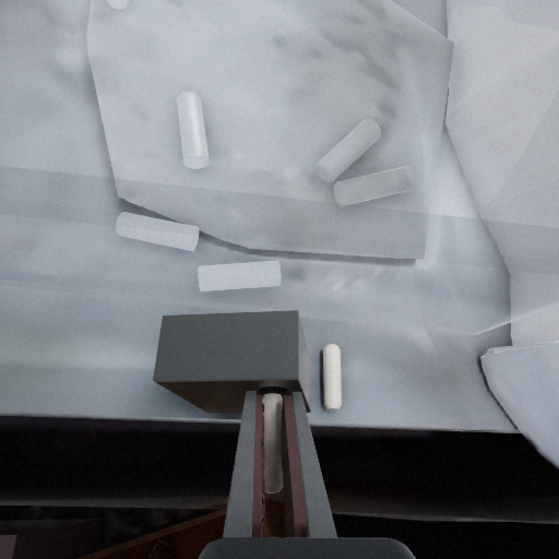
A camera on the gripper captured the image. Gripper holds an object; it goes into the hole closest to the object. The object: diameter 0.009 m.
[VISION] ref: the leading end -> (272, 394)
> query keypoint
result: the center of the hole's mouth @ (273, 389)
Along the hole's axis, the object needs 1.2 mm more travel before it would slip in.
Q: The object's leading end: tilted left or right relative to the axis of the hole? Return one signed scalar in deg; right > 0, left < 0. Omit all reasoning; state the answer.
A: 0

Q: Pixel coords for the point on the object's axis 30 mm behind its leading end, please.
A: (271, 483)

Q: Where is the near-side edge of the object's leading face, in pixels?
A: (272, 391)

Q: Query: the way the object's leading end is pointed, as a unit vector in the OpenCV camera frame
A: [0.01, -0.89, 0.46]

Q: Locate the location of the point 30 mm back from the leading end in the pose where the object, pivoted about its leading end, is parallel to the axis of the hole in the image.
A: (270, 483)

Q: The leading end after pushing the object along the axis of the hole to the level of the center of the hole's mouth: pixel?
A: (272, 390)
